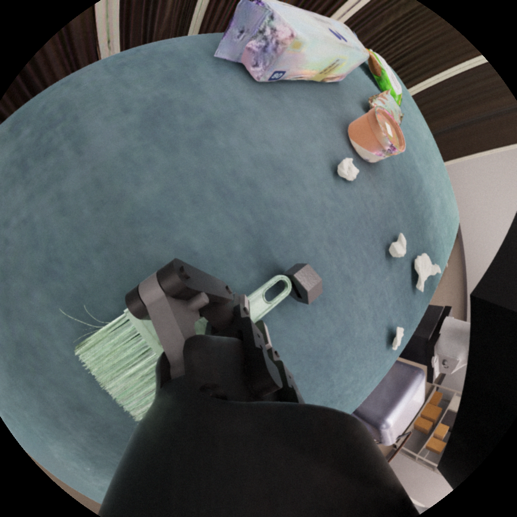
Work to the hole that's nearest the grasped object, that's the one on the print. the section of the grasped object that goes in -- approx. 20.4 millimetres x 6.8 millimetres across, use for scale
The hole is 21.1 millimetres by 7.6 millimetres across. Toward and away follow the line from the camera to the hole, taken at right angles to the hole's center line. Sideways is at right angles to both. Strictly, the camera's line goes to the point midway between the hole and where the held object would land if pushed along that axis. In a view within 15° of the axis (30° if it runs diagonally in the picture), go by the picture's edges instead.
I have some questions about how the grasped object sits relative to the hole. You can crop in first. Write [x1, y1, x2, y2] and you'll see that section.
[220, 230, 320, 330]
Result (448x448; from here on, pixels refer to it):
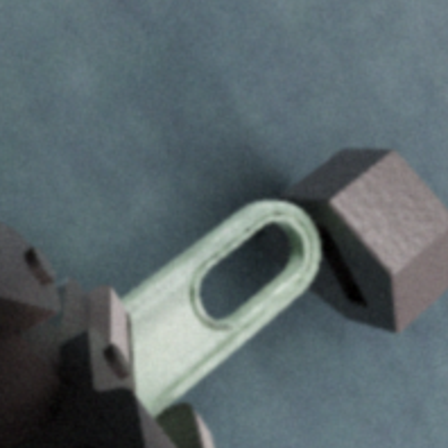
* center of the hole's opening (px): [337, 265]

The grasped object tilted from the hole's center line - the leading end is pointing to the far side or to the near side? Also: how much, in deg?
far side, 1.1°
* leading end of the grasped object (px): [306, 222]
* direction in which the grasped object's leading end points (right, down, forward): [0.76, -0.54, 0.36]

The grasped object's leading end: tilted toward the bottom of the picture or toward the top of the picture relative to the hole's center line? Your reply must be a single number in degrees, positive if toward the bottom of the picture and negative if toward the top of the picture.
-1.4
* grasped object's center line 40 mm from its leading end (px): [155, 343]
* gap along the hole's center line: 1.6 mm
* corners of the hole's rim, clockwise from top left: [305, 222], [325, 225], [369, 307], [349, 302]
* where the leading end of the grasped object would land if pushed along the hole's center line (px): [312, 217]
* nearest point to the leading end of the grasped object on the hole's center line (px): [332, 269]
